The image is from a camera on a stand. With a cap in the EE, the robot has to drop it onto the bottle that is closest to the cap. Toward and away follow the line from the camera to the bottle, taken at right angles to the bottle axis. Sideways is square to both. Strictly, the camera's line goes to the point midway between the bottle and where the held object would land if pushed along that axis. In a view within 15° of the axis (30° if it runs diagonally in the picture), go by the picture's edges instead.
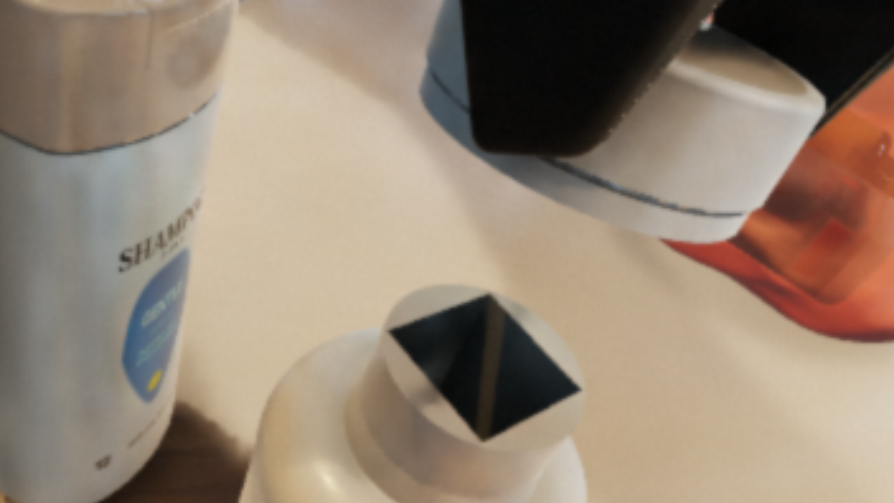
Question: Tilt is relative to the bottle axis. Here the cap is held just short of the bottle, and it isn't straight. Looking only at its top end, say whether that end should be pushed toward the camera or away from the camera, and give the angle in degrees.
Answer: Toward the camera, 10°
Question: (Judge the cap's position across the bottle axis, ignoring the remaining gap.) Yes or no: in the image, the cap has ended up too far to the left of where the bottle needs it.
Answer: Yes
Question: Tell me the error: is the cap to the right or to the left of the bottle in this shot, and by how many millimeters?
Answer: To the left, 2.8 millimeters
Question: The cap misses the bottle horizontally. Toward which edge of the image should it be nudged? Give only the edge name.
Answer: right
